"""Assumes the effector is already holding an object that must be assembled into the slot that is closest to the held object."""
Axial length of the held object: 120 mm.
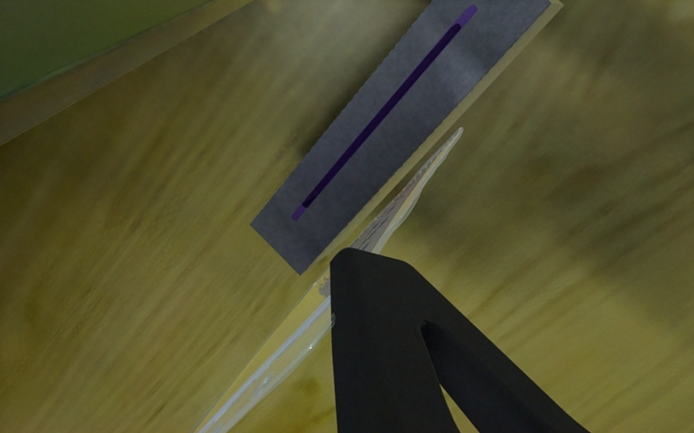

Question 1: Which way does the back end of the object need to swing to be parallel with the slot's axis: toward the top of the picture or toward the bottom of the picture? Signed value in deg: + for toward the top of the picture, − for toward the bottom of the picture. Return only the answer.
4
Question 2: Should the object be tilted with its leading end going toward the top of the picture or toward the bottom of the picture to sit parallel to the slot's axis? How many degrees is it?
down, 4°
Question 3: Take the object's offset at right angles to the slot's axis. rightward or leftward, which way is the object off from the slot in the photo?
rightward
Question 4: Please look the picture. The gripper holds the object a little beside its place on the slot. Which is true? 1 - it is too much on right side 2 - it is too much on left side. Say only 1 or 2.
1
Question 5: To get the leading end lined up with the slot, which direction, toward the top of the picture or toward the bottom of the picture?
up
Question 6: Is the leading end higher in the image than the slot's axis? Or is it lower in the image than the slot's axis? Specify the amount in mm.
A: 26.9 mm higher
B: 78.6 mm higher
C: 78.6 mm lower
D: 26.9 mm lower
D
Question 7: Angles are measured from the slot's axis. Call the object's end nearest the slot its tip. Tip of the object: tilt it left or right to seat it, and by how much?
Right by 4°
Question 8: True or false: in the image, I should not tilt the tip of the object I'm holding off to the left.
True
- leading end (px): (381, 213)
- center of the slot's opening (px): (374, 123)
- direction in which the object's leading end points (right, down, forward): [0.31, -0.34, 0.89]
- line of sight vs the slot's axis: 22°
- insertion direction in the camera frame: [0.38, -0.27, 0.89]
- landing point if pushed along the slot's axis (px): (386, 209)
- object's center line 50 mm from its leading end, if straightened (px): (313, 268)
